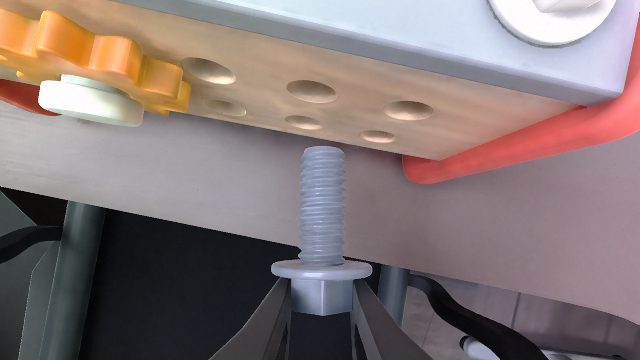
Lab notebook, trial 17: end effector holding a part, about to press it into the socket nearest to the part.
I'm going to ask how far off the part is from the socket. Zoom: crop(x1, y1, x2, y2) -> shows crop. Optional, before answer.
crop(170, 0, 470, 300)
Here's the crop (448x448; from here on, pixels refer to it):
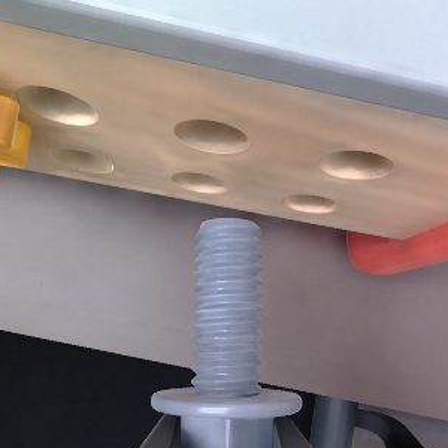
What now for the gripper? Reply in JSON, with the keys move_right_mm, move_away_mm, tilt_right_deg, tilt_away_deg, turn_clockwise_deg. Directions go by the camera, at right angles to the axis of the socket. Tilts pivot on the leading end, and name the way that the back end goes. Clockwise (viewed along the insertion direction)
{"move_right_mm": -7.6, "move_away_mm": -4.3, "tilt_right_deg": -8, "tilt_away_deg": 1, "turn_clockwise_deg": 0}
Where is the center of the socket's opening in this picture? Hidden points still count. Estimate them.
(211, 137)
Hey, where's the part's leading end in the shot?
(230, 224)
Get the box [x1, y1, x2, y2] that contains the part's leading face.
[199, 216, 260, 231]
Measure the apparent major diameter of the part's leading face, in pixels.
61
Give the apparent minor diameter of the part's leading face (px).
15
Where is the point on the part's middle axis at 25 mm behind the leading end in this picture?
(229, 332)
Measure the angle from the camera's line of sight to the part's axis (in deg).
76
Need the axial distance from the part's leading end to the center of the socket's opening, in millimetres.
18.6
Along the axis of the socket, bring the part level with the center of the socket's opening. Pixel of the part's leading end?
(242, 150)
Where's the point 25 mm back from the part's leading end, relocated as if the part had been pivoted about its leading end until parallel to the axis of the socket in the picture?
(213, 331)
